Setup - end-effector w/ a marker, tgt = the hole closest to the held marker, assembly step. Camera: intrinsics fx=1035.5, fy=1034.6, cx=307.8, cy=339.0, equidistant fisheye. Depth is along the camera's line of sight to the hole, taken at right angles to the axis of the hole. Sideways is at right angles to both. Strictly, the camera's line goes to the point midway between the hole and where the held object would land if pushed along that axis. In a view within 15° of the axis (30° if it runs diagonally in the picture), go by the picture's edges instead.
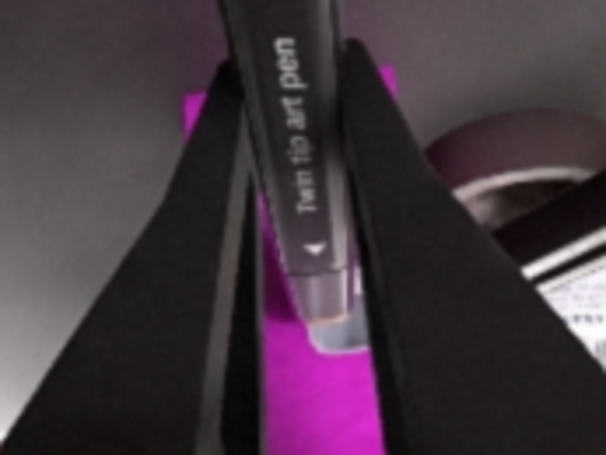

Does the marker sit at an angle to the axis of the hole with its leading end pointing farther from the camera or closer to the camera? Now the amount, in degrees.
4° closer
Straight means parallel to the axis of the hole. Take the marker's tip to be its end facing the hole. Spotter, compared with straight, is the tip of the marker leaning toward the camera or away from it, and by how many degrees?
Toward the camera, 4°
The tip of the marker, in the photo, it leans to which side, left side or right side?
left
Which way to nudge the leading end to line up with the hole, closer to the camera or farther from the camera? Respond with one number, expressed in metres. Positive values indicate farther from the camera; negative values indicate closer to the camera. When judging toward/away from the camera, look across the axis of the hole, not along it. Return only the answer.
-0.0030
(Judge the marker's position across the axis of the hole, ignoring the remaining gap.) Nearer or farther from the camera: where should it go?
nearer
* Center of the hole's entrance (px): (348, 309)
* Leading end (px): (323, 300)
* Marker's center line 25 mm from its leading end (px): (316, 248)
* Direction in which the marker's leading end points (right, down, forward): [0.07, 0.34, 0.94]
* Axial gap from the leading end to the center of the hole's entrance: 0.0025 m
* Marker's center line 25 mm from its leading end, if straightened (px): (306, 261)
